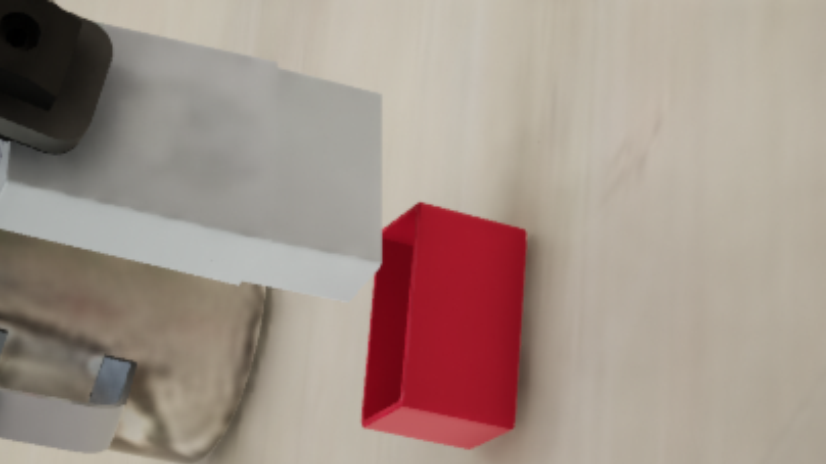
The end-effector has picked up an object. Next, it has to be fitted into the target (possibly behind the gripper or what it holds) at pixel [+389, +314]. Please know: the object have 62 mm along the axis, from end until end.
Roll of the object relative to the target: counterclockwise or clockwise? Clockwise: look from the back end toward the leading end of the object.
counterclockwise

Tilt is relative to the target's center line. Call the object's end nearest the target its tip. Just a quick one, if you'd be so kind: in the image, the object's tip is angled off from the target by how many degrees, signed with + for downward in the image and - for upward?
-2°

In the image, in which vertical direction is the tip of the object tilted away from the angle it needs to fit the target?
Up

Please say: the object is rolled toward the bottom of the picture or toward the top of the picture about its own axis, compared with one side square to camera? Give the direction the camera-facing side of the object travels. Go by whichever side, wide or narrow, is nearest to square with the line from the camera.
up

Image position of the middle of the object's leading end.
[364, 197]

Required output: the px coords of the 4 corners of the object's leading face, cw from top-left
[381, 91], [382, 265], [346, 304], [348, 134]

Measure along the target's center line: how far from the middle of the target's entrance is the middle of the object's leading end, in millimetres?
8.9 mm

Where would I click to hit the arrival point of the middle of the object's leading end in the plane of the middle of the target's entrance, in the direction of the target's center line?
[411, 209]

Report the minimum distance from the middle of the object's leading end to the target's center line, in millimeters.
18.7
